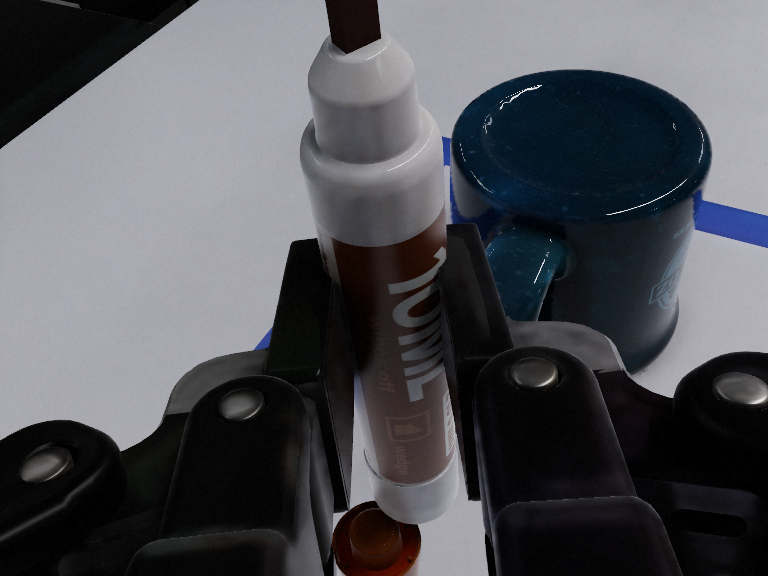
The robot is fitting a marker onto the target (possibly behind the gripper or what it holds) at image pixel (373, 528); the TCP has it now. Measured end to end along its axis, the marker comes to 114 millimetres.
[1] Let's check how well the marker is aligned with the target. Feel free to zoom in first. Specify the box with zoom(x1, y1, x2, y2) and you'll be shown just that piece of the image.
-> zoom(270, 320, 510, 560)
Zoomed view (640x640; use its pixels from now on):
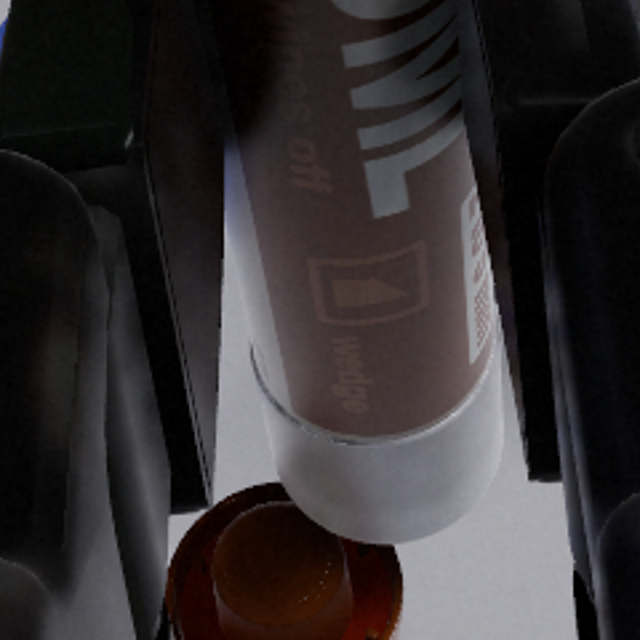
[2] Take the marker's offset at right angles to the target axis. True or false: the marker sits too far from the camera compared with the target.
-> True
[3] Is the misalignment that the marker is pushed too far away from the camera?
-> Yes
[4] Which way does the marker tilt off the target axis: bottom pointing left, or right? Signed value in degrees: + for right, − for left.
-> 1
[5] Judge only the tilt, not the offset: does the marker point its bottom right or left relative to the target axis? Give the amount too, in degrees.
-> 1° right
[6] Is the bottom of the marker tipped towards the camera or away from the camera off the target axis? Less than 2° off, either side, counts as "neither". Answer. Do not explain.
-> Away
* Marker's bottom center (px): (387, 436)
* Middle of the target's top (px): (276, 556)
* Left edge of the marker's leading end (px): (272, 453)
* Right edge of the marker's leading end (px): (501, 418)
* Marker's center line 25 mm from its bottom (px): (365, 269)
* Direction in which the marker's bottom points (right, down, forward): [0.09, 0.64, 0.76]
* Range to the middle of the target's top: 16.9 cm
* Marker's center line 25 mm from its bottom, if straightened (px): (369, 249)
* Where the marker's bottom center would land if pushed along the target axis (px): (389, 461)
